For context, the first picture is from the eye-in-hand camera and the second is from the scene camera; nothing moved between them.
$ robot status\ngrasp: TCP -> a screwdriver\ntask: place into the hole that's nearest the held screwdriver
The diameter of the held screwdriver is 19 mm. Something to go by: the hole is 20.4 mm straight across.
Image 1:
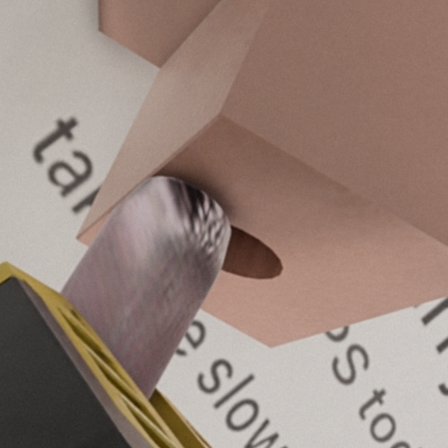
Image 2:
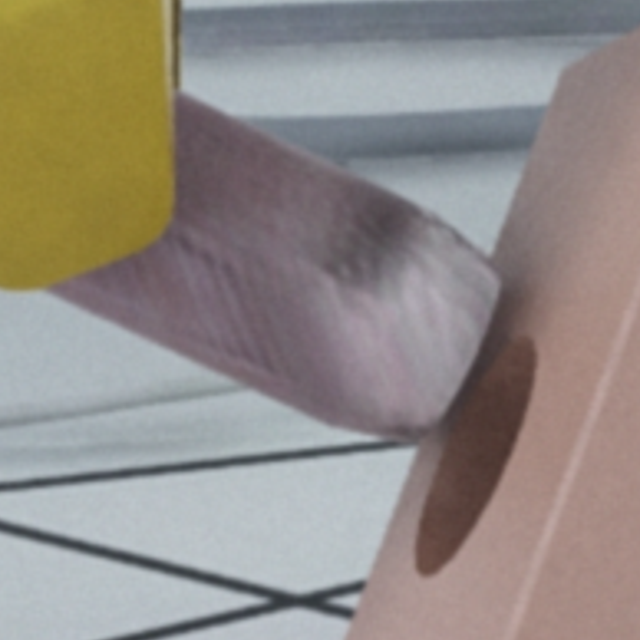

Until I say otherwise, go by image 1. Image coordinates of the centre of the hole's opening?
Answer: (224, 248)
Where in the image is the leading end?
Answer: (189, 202)
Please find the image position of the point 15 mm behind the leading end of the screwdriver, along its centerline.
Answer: (144, 277)
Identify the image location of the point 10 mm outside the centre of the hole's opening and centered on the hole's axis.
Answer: (202, 300)
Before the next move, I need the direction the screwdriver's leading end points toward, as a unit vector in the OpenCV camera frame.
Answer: [0.49, -0.73, 0.47]
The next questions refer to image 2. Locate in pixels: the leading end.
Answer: (472, 362)
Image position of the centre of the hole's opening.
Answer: (475, 456)
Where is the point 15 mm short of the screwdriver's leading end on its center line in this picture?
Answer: (304, 281)
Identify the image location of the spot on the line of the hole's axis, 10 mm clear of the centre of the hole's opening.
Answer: (361, 405)
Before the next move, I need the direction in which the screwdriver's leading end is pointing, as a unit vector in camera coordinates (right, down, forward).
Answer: [0.90, 0.43, 0.07]
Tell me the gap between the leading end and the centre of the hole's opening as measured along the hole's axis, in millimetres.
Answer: 0.1 mm
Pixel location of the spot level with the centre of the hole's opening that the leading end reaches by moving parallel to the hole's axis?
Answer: (474, 362)
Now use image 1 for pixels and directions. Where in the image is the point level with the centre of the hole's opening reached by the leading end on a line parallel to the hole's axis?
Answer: (190, 201)
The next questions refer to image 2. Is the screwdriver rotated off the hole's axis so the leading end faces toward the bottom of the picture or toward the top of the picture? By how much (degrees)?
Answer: Down, 1°
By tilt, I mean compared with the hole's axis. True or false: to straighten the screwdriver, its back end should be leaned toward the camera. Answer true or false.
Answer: true
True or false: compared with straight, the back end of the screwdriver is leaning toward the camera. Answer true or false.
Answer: false
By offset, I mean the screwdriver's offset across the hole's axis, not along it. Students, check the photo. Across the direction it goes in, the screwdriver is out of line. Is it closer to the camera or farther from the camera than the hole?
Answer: Farther
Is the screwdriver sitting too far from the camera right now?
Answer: Yes
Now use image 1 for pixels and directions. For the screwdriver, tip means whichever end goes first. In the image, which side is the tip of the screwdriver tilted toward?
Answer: Right
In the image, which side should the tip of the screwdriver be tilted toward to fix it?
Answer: Left
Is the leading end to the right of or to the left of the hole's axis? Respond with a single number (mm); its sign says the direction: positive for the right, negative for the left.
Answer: -8.2
